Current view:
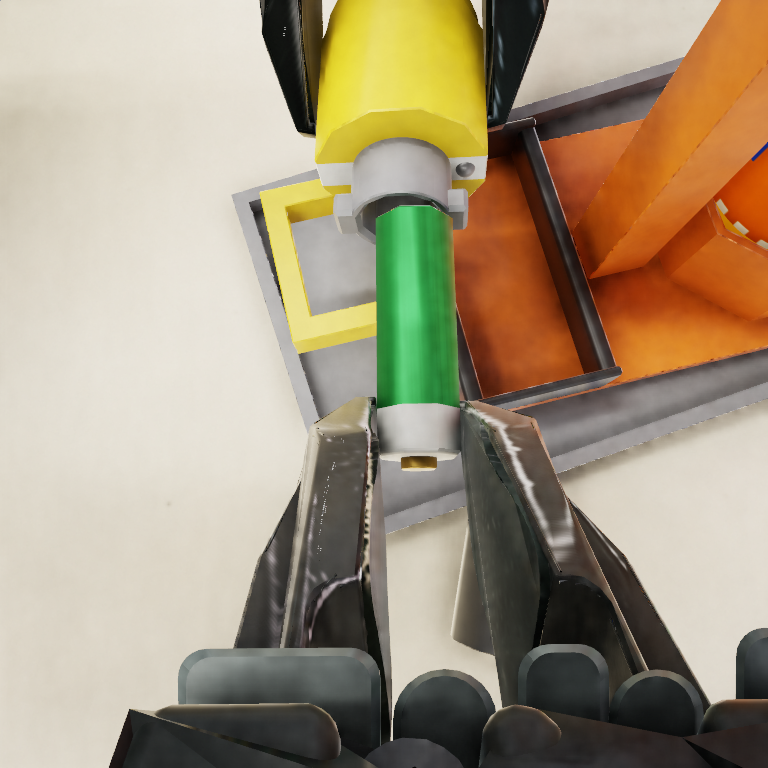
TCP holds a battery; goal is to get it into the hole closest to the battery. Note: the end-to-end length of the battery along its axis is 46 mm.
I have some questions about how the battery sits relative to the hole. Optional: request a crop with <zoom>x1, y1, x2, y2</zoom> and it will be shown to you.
<zoom>190, 120, 590, 520</zoom>
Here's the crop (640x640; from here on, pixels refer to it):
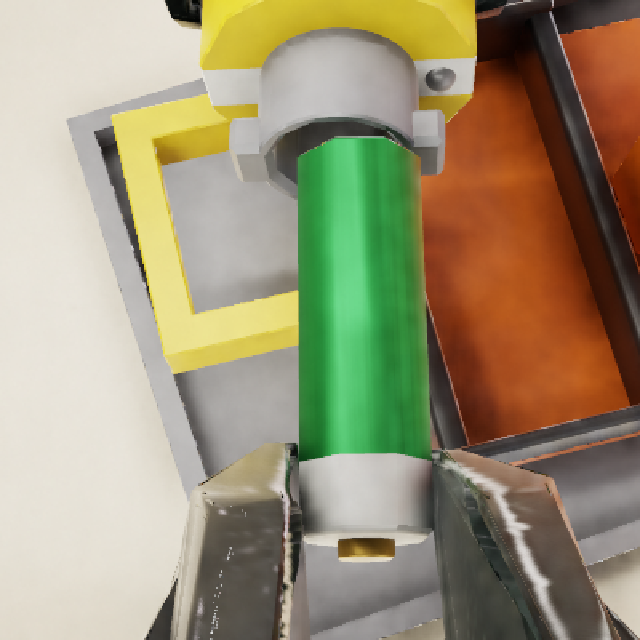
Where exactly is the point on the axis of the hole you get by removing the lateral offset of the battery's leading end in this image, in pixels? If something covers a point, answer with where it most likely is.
(337, 185)
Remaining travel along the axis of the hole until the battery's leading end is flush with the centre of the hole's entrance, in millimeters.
3.0 mm
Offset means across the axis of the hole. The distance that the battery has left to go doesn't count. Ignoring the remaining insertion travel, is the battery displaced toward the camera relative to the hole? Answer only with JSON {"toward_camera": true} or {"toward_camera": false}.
{"toward_camera": true}
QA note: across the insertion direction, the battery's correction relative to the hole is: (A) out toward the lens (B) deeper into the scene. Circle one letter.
B
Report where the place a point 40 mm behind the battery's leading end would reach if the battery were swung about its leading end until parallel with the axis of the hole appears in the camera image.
(356, 497)
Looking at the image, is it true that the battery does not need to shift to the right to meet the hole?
Yes
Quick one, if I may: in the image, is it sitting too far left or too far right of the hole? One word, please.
right
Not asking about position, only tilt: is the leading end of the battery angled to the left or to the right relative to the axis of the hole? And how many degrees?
left, 1°
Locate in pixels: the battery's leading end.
(357, 163)
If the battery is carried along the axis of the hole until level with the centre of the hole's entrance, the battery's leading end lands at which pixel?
(357, 141)
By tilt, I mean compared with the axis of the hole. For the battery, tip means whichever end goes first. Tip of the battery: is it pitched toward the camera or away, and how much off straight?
Toward, 5°
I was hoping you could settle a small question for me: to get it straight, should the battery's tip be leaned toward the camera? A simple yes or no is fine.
No
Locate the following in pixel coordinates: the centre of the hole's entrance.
(337, 164)
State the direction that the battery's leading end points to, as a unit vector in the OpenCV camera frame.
[-0.01, -0.97, 0.23]
